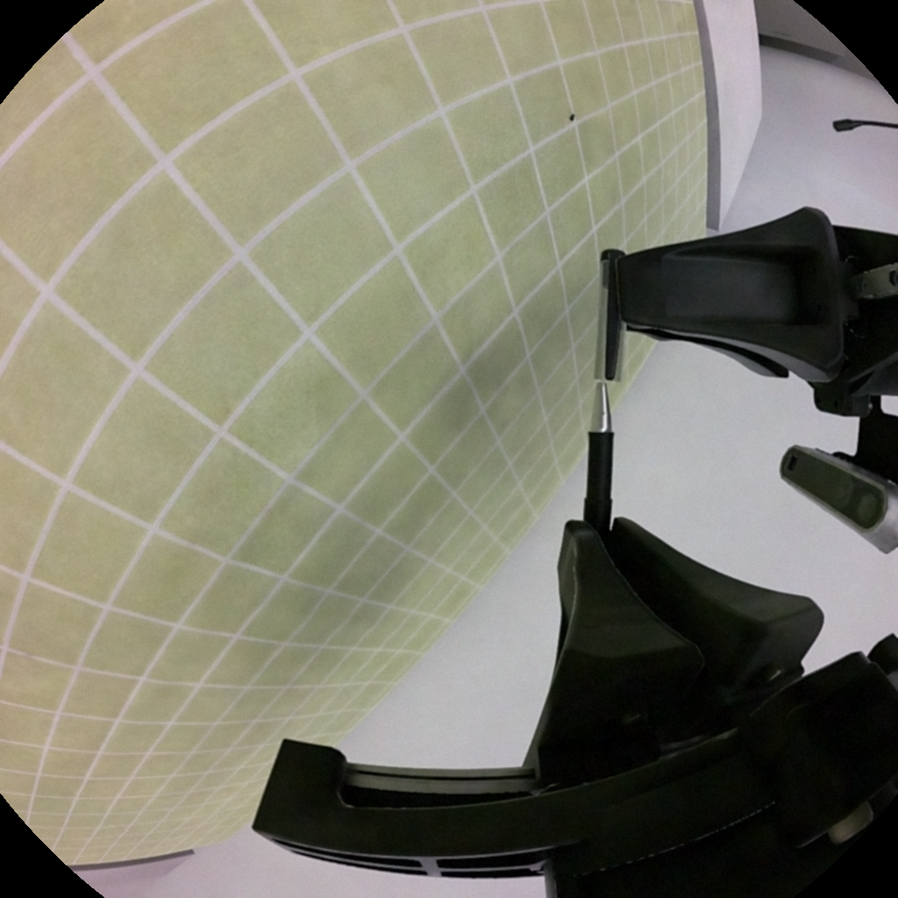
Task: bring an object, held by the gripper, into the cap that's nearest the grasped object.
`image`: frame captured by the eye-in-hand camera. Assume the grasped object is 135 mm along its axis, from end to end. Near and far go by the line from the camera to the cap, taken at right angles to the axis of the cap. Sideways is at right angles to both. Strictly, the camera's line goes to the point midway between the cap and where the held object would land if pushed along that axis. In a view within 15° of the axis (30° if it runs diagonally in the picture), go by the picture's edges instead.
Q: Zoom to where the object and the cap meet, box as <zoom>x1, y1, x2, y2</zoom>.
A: <zoom>550, 360, 670, 480</zoom>
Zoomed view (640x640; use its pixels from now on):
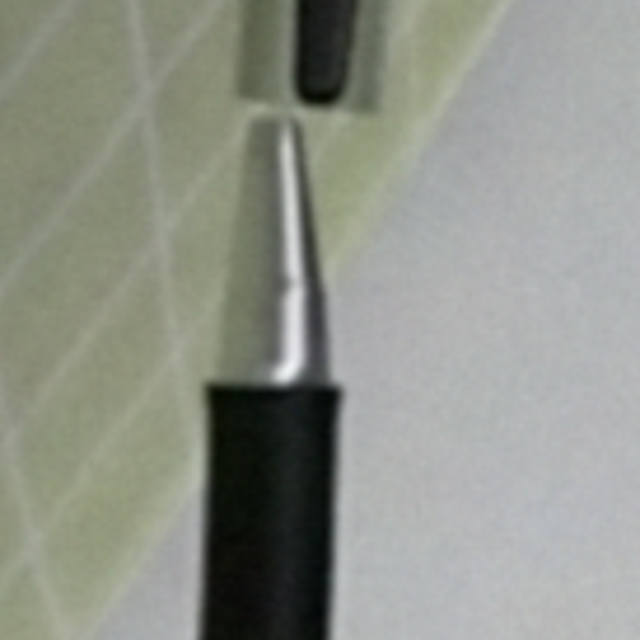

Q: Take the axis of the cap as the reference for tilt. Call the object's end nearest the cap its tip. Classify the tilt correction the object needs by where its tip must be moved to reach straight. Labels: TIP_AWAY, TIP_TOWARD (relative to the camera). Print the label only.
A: TIP_TOWARD

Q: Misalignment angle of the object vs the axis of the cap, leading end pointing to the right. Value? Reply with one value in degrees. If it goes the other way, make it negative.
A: -6

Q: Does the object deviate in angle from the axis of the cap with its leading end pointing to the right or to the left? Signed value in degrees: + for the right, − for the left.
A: -6
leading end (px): (274, 117)
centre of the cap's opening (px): (306, 107)
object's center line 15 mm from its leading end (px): (273, 375)
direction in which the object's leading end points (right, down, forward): [0.00, -1.00, -0.09]

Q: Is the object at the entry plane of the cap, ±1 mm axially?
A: yes
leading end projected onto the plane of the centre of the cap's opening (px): (275, 104)
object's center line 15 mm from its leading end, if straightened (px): (247, 371)
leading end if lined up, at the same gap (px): (305, 119)
